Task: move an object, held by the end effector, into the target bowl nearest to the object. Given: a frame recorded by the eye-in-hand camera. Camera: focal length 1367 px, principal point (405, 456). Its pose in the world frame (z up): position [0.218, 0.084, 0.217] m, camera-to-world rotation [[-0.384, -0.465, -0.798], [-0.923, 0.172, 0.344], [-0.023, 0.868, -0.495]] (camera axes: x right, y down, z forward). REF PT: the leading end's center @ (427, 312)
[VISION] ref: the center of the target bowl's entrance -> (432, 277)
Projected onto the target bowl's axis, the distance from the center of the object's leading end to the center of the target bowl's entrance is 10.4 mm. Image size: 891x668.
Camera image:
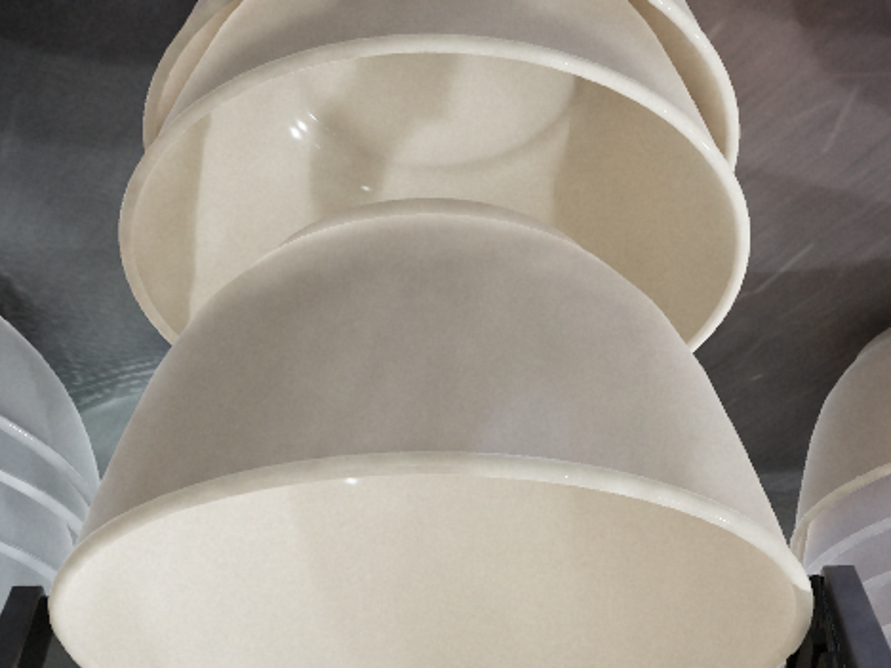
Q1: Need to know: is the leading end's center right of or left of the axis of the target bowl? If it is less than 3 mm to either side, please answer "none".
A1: none
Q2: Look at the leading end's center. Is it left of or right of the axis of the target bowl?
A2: Left
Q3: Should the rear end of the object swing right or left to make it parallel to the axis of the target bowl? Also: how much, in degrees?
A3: Left, 1°
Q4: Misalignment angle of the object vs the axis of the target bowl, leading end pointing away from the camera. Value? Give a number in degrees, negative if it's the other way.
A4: -1
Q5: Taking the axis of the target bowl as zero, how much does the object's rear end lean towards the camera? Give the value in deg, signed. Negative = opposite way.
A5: -1
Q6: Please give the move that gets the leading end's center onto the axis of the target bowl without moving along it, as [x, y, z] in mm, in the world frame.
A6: [-5.4, 1.5, 0.0]
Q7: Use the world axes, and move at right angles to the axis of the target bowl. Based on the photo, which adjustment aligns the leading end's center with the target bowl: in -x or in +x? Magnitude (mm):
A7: -x, 5.4 mm
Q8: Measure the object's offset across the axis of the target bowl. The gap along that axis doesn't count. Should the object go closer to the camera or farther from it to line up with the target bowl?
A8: Farther
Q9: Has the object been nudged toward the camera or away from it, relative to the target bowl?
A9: Toward it
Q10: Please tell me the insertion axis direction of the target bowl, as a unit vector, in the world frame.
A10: [0.00, 0.00, -1.00]
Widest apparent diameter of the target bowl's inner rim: 604 px
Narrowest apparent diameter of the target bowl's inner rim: 375 px
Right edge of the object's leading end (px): (608, 312)
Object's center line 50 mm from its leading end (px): (429, 646)
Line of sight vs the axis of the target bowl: 53°
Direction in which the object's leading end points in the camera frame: [0.00, -0.88, 0.48]
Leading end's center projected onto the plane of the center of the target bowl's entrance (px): (428, 253)
